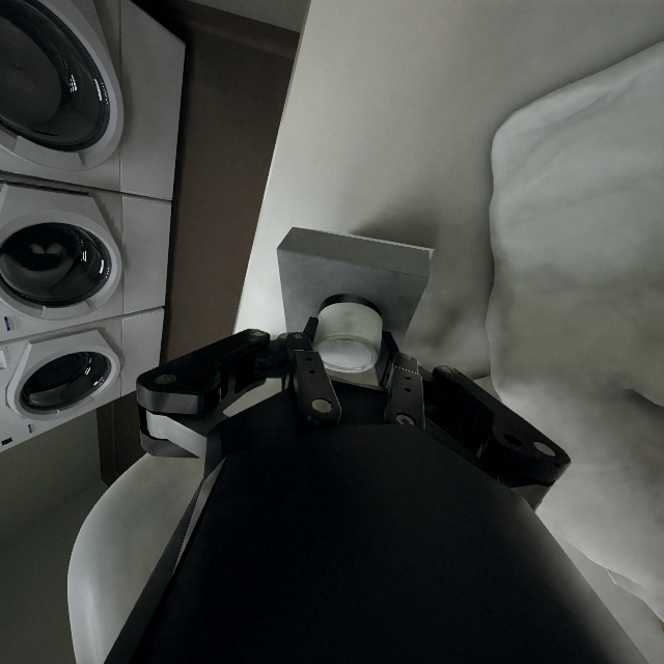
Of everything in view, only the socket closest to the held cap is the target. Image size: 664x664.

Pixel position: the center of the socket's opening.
(349, 319)

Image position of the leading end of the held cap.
(349, 324)

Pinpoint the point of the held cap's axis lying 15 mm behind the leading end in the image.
(347, 342)

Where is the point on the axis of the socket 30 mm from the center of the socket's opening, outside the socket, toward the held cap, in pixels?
(340, 352)

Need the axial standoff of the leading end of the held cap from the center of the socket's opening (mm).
4.4

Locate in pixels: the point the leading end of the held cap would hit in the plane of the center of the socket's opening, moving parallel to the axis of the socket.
(350, 320)

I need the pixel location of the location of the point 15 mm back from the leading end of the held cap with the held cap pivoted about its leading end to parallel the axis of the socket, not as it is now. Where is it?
(345, 340)

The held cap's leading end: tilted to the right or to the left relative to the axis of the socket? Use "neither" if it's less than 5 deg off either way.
left

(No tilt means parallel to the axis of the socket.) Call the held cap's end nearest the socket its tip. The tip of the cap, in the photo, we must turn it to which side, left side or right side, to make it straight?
right

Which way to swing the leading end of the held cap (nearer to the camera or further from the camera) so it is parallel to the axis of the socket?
further

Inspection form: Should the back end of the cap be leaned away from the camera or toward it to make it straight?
The back end should be leaned 4° toward the camera.

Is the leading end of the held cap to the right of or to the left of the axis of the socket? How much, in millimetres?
0.7 mm right
